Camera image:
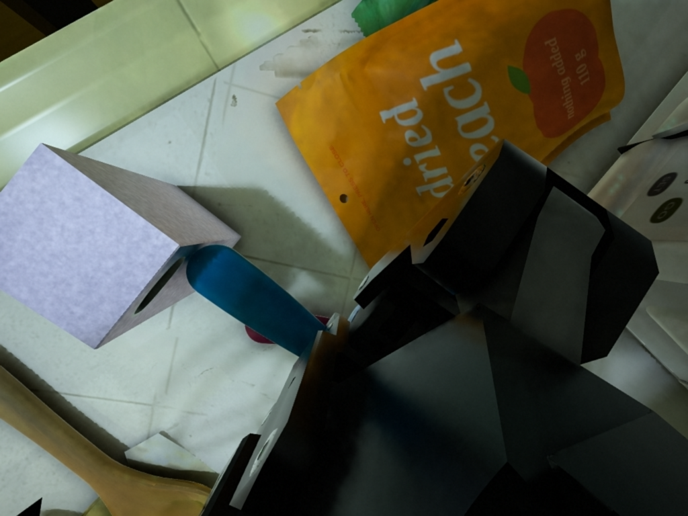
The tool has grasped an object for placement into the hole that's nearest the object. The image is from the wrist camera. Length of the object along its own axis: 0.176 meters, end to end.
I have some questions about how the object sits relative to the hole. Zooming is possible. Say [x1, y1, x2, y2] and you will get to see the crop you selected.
[90, 140, 360, 410]
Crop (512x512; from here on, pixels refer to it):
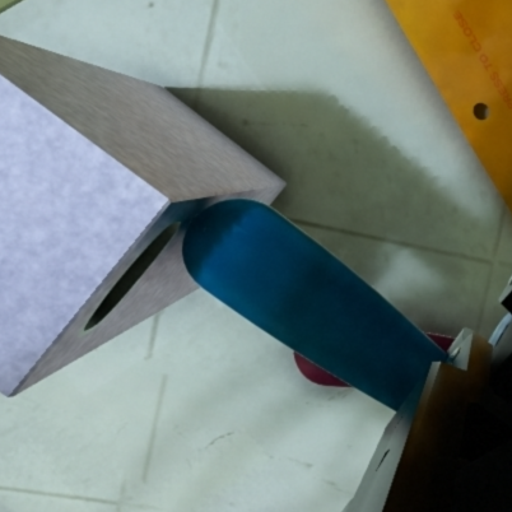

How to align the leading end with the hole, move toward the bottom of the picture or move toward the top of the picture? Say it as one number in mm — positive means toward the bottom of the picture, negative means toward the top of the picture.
16.0

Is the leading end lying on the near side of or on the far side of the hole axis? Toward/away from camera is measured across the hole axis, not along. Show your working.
Leading end at [194, 218], hole at [132, 275]
Gap along the axis ≈ 0.1 mm
Pushed straight in, it lands at [194, 217]
Its miss has a component of 5.0 px to the far side
Scale that way ≈ 1.11 px/mm
Offset = 5.0 / 1.11 = 4.5 mm
Final answer: far side

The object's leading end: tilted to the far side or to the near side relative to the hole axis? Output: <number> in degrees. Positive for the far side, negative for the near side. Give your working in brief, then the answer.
Leading end at [194, 218]
50 mm back along its center line: [380, 355]
If it were straight, that would be at [381, 355]
The difference has a component of 0.7 px to the far side
At about 0.76 px/mm, that's 0.7 / 0.76 = 0.9 mm
Its rear end leans asin(0.9 / 50) = 1° that way, so its leading end points to the near side
Final answer: -1

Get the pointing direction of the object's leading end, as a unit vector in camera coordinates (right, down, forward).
[-0.76, -0.63, -0.18]

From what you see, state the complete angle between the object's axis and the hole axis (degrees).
1 deg
